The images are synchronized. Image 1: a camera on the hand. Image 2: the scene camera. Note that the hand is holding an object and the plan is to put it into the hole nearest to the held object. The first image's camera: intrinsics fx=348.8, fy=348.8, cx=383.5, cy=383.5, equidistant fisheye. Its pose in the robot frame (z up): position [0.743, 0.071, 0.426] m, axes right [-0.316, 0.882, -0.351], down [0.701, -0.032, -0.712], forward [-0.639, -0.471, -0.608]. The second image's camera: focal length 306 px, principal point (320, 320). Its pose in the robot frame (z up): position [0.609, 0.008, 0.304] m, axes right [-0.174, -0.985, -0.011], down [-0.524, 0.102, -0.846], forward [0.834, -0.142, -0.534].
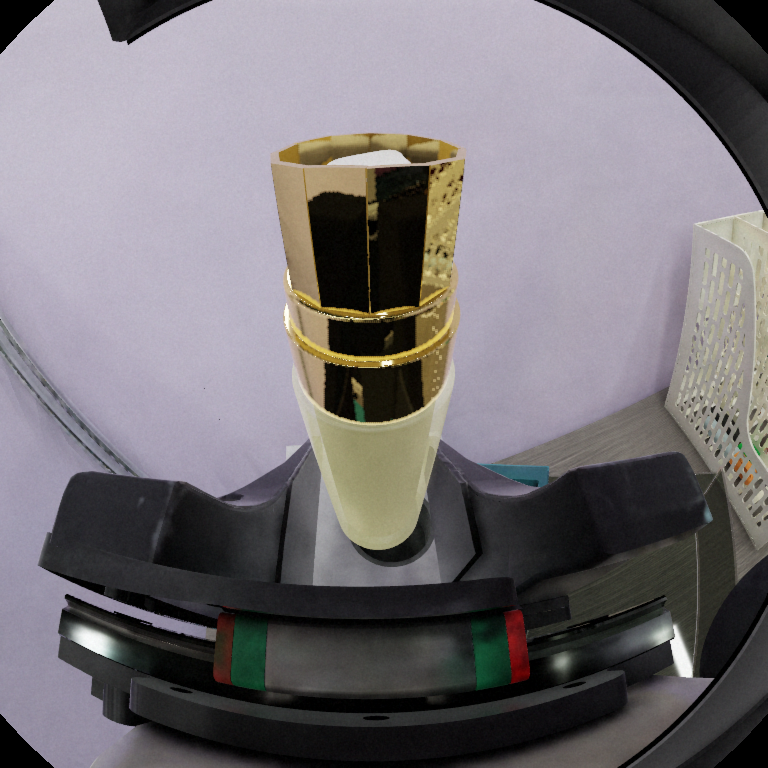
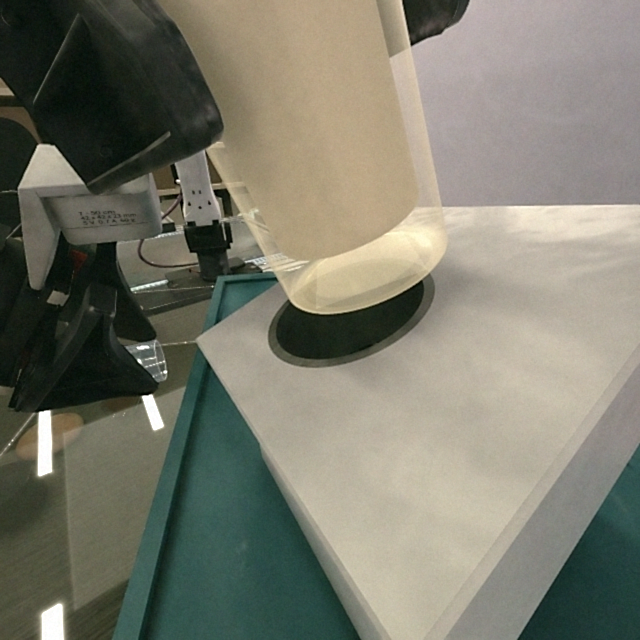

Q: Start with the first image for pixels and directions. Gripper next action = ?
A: Shift the object 7.1 mm right and 4.0 mm toward the camera. Then guide it straight in.
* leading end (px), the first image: (378, 512)
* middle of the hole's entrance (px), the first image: (391, 524)
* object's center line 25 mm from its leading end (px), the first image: (377, 494)
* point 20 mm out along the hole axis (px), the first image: (392, 512)
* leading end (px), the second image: (362, 265)
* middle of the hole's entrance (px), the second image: (344, 303)
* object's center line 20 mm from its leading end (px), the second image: (334, 189)
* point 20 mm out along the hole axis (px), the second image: (317, 239)
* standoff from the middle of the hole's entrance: 9.1 mm
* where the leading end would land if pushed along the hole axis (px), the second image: (372, 294)
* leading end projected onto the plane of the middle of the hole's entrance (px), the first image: (378, 517)
